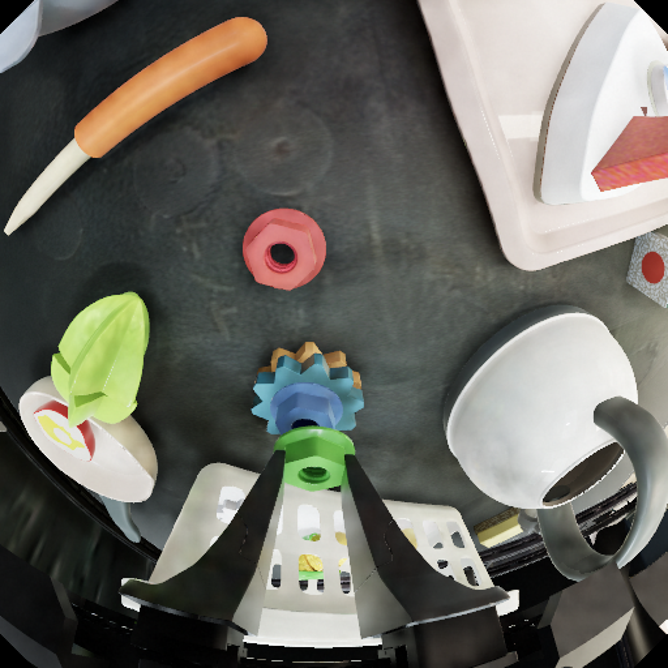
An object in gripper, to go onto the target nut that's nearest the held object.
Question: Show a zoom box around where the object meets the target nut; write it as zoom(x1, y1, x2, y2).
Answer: zoom(240, 360, 380, 500)
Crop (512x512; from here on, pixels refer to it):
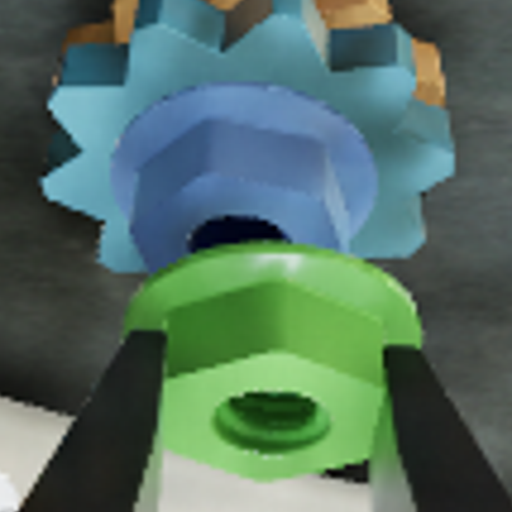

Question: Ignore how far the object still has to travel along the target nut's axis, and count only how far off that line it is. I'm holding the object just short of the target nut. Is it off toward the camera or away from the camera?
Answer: It's off away from the camera.

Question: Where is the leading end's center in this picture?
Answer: (272, 335)

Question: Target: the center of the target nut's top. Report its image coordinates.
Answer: (239, 251)

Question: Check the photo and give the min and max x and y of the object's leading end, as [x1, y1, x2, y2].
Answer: [123, 238, 420, 414]

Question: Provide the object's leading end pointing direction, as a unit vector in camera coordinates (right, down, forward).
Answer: [-0.04, -0.52, 0.85]

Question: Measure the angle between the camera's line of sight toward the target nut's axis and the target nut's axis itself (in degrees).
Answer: 49 degrees

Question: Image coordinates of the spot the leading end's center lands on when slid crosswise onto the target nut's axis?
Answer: (236, 319)

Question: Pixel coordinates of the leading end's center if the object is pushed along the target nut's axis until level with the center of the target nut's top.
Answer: (273, 268)

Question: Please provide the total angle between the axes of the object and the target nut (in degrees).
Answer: 1 degree
